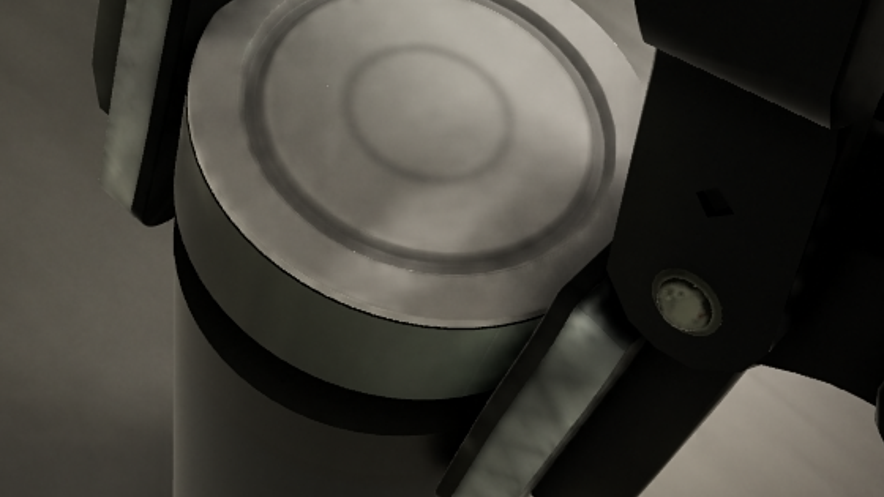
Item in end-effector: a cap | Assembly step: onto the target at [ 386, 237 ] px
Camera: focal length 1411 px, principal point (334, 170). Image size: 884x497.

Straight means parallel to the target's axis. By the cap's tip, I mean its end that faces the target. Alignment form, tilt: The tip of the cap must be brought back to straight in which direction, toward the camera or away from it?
The tip must be brought back 3° away from the camera.

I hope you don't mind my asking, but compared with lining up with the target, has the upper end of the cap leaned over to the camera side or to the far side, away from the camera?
Far side

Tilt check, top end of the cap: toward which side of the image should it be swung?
Left
